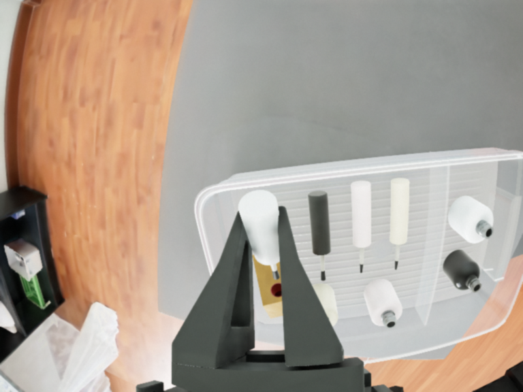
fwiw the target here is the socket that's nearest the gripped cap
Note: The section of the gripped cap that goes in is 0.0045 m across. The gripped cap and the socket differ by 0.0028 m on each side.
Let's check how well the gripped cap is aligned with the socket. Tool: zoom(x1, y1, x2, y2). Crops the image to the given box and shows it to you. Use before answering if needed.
zoom(220, 250, 320, 350)
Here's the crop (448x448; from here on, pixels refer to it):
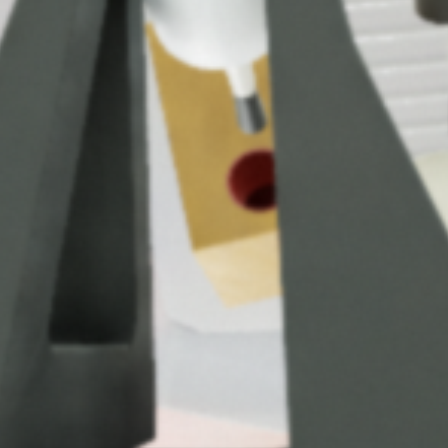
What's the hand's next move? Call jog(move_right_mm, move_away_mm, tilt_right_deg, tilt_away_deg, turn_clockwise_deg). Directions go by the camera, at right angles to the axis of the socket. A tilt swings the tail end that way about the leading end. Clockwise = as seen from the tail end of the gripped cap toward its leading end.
jog(-1.8, -2.5, -2, -5, 0)
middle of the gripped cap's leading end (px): (252,121)
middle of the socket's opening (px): (260,179)
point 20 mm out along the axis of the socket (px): (244,132)
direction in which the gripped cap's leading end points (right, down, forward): [0.17, 0.71, 0.68]
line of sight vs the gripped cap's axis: 30°
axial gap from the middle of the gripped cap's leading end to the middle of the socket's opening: 17 mm
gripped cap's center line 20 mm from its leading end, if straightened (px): (233,63)
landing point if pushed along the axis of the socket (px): (266,163)
